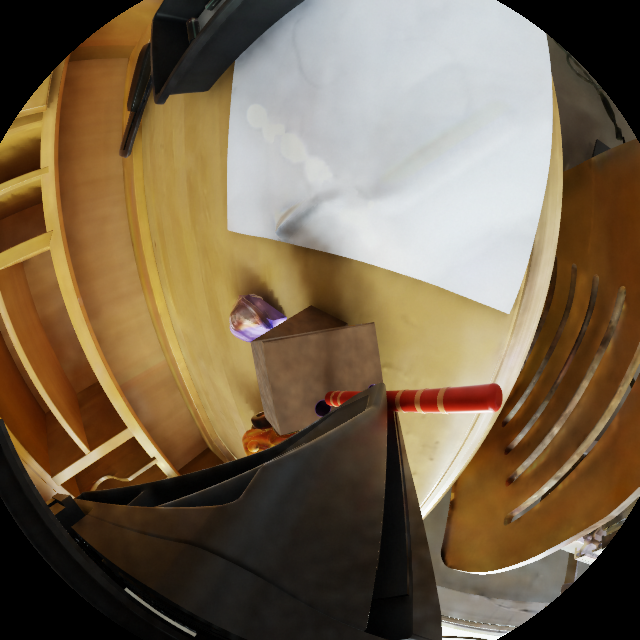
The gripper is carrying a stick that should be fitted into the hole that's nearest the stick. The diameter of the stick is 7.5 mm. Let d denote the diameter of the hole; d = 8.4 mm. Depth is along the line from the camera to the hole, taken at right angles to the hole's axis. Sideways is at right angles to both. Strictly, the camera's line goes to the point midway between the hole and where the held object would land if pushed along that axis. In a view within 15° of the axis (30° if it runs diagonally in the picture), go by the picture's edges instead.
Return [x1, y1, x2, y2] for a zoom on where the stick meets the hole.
[280, 350, 380, 450]
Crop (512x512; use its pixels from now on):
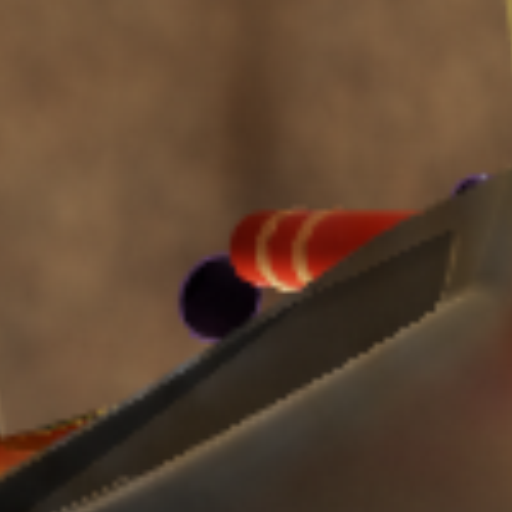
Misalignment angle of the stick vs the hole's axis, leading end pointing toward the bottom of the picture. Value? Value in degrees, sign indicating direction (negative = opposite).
9
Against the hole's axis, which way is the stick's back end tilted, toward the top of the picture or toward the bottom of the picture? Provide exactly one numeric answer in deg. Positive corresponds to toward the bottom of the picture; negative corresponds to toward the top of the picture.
-9
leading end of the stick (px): (256, 247)
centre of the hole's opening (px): (220, 298)
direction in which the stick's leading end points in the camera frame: [-0.43, 0.24, 0.87]
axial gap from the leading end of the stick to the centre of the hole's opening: 2.4 mm
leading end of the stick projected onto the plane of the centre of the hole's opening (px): (245, 243)
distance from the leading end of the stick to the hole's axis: 6.0 mm
